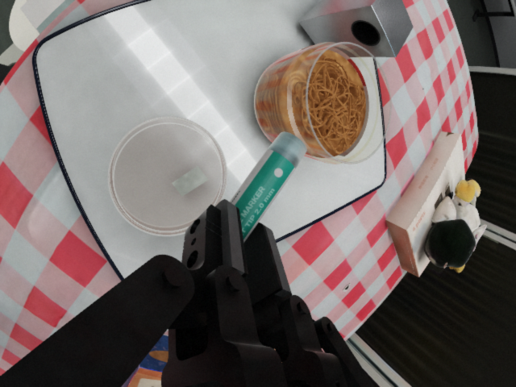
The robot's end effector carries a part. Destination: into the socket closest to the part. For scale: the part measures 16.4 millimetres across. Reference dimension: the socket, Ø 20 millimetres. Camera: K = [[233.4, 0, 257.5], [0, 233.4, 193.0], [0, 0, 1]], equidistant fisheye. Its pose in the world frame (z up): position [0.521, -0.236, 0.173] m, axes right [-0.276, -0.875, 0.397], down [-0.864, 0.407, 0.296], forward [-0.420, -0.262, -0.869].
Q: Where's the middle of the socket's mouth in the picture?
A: (365, 33)
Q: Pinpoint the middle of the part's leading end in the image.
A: (294, 140)
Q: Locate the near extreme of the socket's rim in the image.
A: (371, 25)
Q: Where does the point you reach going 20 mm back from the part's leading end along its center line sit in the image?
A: (271, 173)
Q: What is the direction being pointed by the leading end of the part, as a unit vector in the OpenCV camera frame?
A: [0.58, -0.81, 0.07]
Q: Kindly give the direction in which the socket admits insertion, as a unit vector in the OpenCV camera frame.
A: [0.59, -0.81, -0.01]
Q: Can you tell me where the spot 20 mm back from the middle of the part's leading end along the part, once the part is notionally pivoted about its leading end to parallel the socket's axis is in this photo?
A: (270, 173)
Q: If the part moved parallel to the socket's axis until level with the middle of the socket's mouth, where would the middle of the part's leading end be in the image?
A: (378, 26)
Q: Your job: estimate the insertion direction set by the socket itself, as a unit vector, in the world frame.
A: [0.54, -0.84, 0.00]
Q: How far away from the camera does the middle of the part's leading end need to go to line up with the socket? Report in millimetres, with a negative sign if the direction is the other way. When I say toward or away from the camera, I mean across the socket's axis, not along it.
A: +13
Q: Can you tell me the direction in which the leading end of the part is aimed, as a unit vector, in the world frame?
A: [0.52, -0.85, -0.07]
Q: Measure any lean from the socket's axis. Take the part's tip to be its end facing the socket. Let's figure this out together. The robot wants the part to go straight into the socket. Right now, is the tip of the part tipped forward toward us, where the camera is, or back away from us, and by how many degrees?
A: Back away from us, 4 degrees.
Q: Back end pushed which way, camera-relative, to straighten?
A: Away from the camera.
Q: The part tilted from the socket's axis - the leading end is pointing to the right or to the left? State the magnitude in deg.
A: left, 1°
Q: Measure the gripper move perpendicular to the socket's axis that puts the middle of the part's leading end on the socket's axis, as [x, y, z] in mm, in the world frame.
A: [-2.2, -1.4, -13.2]
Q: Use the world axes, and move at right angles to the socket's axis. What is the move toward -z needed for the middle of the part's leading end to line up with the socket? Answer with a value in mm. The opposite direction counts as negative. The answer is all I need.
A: +13
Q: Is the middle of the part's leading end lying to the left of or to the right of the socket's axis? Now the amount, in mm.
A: right, 4 mm
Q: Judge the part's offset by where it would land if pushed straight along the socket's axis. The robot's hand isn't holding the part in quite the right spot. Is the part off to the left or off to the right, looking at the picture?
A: It's off to the right.
